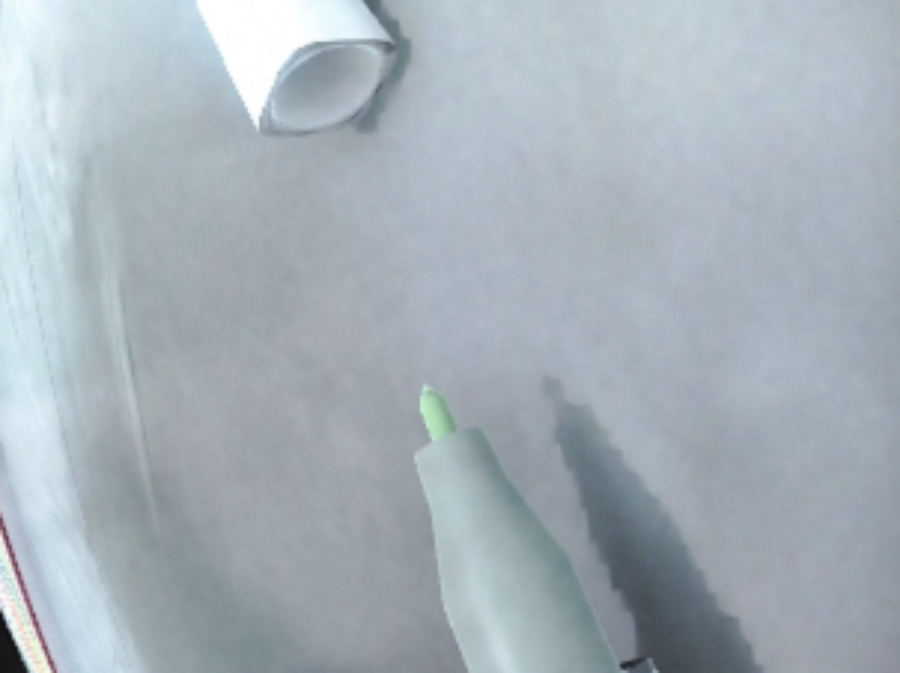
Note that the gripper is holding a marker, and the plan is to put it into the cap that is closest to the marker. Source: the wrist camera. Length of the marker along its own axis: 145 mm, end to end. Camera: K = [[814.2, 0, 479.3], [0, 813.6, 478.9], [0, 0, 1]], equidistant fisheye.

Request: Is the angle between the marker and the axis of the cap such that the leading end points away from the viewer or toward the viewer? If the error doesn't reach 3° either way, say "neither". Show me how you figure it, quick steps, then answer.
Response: If it were straight, the marker would be seen about 75° from end-on
It's seen about 73° from end-on
Its rear end leans 75 - 73 = 2° toward the viewer, so its leading end points away from the viewer
Answer: neither
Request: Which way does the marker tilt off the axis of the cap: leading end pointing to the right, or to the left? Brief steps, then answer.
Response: Leading end at (424, 383)
20 mm back along its center line: (511, 592)
If it were straight, that would be at (535, 580)
The difference has a component of 25.7 px to the left
At about 11.67 px/mm, that's 25.7 / 11.67 = 2.2 mm
Its rear end leans asin(2.2 / 20) = 6° that way, so its leading end points to the right
Answer: right
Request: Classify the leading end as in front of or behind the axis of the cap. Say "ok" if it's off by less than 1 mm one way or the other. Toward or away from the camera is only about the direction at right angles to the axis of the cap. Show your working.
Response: Leading end at (424, 383), cap at (327, 89)
Gap along the axis ≈ 34.7 mm
Pushed straight in, it lands at (268, 107)
Its miss has a component of 14.0 px toward the viewer
Scale that way ≈ 5.47 px/mm
Offset = 14.0 / 5.47 = 2.6 mm
Answer: in front
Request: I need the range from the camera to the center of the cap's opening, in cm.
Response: 9.1 cm
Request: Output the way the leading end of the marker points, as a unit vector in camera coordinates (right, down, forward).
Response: [-0.38, -0.91, 0.17]
